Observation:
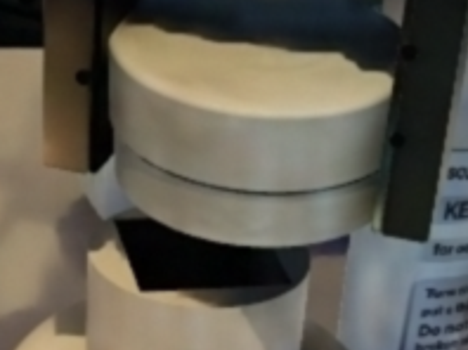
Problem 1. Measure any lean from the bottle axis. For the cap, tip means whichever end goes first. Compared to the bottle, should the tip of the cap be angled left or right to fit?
Left.
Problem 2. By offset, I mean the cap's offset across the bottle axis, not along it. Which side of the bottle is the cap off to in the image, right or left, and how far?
Right, 6.8 mm
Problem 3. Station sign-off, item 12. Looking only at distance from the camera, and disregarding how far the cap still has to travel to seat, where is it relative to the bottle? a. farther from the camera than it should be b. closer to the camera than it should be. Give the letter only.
a
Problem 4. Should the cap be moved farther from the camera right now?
No
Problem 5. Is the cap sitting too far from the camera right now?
Yes
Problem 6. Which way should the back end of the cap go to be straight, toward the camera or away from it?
Away from the camera, by 6°.
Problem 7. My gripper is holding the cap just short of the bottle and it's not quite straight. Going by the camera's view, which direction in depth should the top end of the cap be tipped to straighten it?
Away from the camera
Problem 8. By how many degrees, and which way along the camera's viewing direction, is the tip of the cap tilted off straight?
6° away from the camera
